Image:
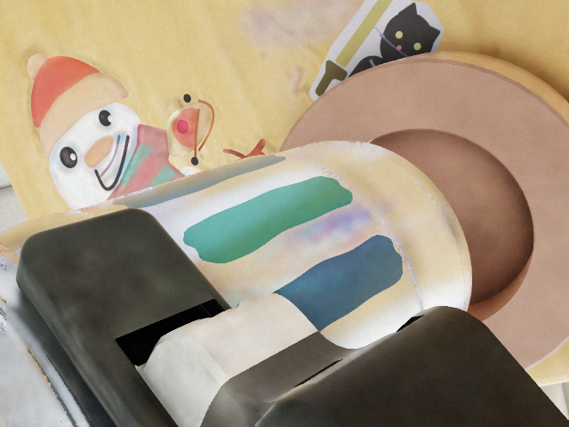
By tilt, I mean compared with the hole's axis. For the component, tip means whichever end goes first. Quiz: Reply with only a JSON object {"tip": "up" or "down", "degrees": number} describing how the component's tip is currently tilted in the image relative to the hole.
{"tip": "up", "degrees": 5.7}
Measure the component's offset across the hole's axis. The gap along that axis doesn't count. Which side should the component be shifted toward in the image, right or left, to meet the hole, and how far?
Right, 7 mm
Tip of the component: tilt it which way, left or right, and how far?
17.8° to the left
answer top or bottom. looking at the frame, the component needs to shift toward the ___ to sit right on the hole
bottom
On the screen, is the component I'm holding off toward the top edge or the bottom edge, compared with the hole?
top
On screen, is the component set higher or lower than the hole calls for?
higher
